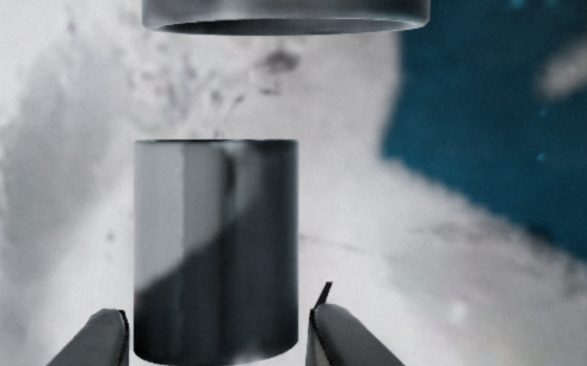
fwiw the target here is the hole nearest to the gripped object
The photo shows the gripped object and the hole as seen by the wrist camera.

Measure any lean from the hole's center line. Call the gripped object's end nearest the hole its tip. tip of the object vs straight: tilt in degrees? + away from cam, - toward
+6°

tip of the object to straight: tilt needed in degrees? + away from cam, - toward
-6°

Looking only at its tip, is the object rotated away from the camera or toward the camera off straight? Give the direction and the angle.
Away from the camera, 6°

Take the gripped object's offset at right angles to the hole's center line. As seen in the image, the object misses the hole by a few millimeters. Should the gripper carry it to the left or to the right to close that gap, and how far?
To the right, 7.1 mm

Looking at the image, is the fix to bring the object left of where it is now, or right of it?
The fix is to bring it right.

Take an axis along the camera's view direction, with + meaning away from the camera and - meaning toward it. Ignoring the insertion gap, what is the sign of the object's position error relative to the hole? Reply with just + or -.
+
